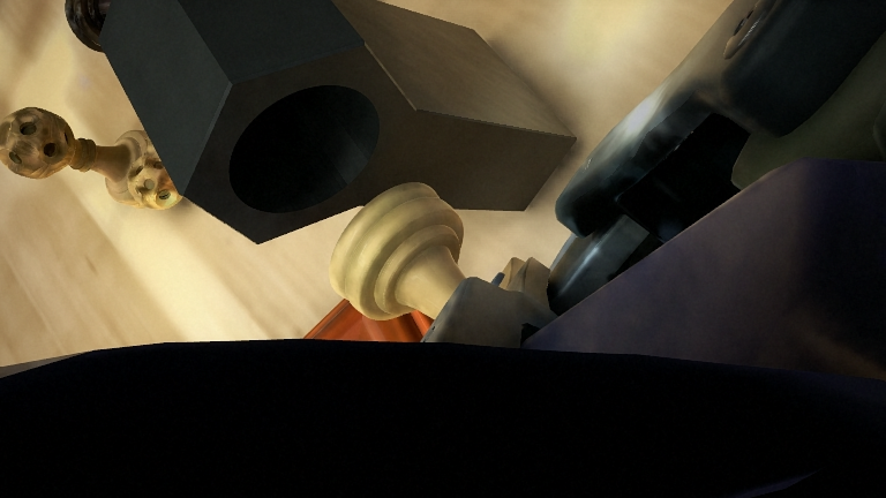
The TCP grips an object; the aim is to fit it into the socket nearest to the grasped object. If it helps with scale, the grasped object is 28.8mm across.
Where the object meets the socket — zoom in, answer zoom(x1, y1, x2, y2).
zoom(140, 0, 510, 370)
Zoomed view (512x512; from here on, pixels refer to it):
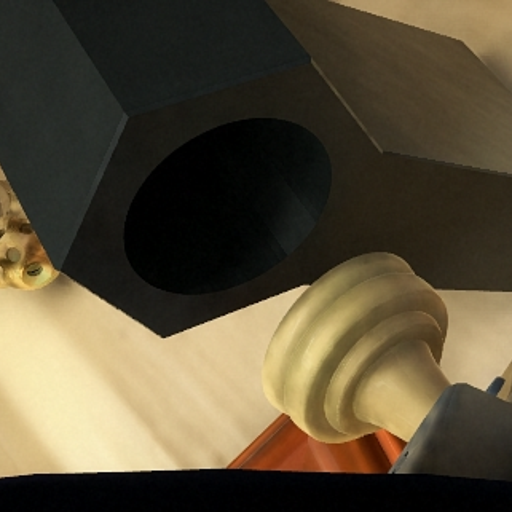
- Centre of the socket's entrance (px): (232, 211)
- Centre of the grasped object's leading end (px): (339, 333)
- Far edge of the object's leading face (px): (367, 375)
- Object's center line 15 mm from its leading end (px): (406, 393)
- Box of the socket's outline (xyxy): [124, 117, 331, 294]
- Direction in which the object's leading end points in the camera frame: [-0.66, -0.57, 0.49]
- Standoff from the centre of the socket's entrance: 14.7 mm
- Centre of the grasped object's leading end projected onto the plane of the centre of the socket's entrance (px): (294, 267)

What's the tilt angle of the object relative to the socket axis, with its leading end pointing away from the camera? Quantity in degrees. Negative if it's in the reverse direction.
1

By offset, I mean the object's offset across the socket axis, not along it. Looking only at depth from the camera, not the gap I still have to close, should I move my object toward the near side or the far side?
Toward the near side.

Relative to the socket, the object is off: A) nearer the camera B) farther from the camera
B

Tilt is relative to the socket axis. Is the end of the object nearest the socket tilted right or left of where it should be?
left
